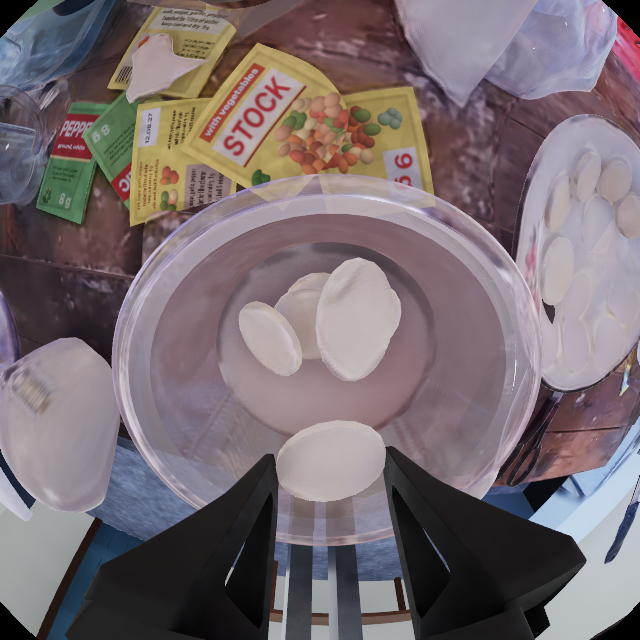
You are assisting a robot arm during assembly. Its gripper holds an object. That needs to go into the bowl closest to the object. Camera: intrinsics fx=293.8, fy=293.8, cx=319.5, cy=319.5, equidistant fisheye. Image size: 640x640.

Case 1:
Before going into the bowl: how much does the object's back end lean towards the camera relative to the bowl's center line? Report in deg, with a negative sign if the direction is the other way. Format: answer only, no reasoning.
4
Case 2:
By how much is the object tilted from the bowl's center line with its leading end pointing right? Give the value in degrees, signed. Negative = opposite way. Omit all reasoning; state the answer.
0
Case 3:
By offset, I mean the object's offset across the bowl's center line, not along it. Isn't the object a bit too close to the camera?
No
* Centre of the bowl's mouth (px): (332, 441)
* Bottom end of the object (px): (330, 460)
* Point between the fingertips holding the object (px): (330, 463)
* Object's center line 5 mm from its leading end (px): (330, 469)
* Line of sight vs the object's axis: 44°
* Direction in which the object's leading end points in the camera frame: [-0.01, -0.29, 0.96]
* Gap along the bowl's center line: 2 mm
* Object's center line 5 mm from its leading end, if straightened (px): (330, 470)
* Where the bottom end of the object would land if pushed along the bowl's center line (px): (330, 457)
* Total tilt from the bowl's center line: 4°
